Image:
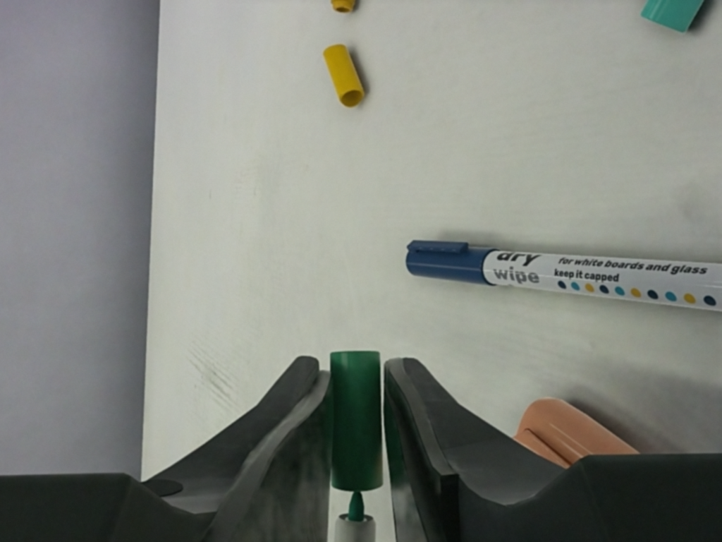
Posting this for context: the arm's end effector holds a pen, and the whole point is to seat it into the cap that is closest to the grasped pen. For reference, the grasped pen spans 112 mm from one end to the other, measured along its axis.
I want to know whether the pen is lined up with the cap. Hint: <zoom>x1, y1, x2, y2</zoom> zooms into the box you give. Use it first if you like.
<zoom>310, 440, 410, 540</zoom>
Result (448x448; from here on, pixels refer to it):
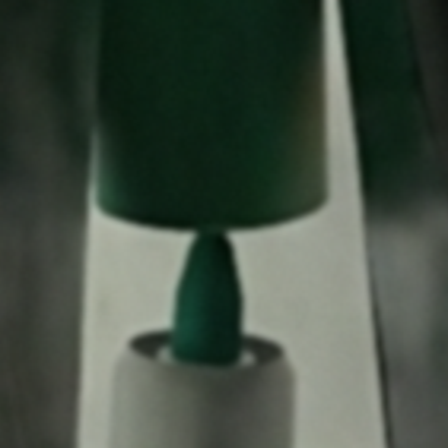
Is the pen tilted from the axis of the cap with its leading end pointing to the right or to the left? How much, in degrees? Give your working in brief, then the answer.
Leading end at (212,223)
10 mm back along its center line: (202,428)
If it were straight, that would be at (216,429)
The difference has a component of 14.0 px to the left
At about 19.85 px/mm, that's 14.0 / 19.85 = 0.7 mm
Its back end leans asin(0.7 / 10) = 4° that way, so its leading end points to the right
Final answer: 4 deg right
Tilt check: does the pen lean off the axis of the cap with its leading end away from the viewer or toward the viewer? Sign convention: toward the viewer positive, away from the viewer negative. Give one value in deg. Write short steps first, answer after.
Leading end at (212,223)
10 mm back along its center line: (202,428)
If it were straight, that would be at (216,429)
The difference has a component of 1.0 px away from the viewer
At about 5.03 px/mm, that's 1.0 / 5.03 = 0.2 mm
Its back end leans asin(0.2 / 10) = 1° that way, so its leading end points toward the viewer
Final answer: 1
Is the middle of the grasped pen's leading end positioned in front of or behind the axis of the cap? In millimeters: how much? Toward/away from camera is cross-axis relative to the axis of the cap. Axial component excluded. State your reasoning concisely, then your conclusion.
Leading end at (212,223), cap at (212,211)
Gap along the axis ≈ 0.7 mm
Pushed straight in, it lands at (212,210)
Its miss has a component of 0.6 px away from the viewer
Scale that way ≈ 3.48 px/mm
Offset = 0.6 / 3.48 = 0.2 mm
Final answer: 0.2 mm behind
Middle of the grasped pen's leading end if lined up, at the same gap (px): (212,224)
